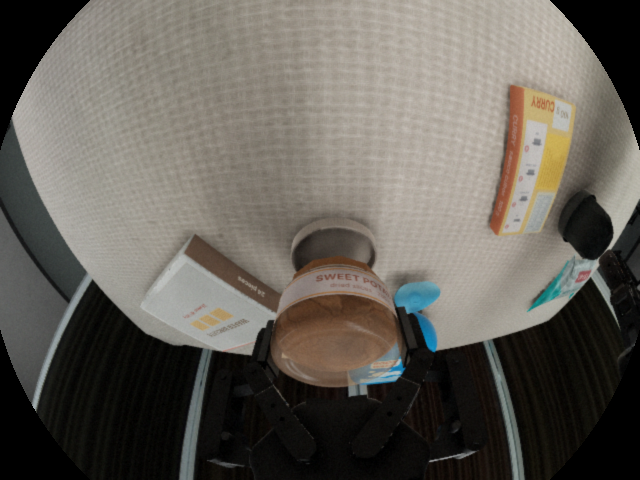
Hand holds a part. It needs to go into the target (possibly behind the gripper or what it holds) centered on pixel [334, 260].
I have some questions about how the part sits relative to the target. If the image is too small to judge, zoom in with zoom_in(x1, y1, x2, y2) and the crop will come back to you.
zoom_in(170, 130, 460, 420)
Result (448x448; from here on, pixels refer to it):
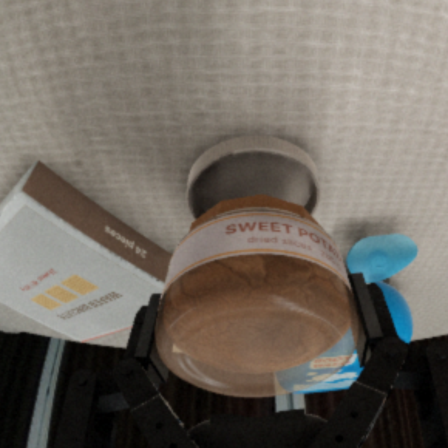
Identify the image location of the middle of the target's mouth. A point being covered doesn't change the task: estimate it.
(254, 202)
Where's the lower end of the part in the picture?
(255, 256)
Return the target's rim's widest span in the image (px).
127 px
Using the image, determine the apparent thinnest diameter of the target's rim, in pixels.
88 px
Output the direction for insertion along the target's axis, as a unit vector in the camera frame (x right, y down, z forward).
[0.01, -0.66, 0.75]
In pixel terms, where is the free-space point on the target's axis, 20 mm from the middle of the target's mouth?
(255, 227)
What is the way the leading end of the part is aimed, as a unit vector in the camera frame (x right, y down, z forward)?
[0.04, -0.47, 0.88]
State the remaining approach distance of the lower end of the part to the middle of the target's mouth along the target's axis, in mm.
42.0 mm
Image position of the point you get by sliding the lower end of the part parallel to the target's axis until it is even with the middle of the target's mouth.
(253, 198)
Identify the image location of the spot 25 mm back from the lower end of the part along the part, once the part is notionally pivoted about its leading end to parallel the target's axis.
(257, 298)
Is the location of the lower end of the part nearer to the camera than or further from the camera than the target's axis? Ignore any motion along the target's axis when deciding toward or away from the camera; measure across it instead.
nearer
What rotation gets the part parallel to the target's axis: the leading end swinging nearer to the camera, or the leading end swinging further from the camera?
nearer
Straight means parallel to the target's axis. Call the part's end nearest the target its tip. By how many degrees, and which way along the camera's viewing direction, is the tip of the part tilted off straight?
13° away from the camera
